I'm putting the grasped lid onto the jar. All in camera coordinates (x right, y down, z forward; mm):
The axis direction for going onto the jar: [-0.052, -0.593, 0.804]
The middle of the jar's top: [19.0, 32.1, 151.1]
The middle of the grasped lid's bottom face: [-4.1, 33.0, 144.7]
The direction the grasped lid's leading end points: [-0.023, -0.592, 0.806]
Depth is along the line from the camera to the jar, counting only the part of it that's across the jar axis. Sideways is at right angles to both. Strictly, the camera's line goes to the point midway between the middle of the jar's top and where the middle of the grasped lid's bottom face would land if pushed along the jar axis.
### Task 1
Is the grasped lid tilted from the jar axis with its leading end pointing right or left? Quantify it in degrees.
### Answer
2° right

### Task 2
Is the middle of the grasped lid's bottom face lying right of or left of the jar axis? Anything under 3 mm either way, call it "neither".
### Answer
Left

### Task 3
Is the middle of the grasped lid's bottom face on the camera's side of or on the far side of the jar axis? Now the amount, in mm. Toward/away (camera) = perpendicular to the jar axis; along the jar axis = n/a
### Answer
5.6 mm to the camera's side
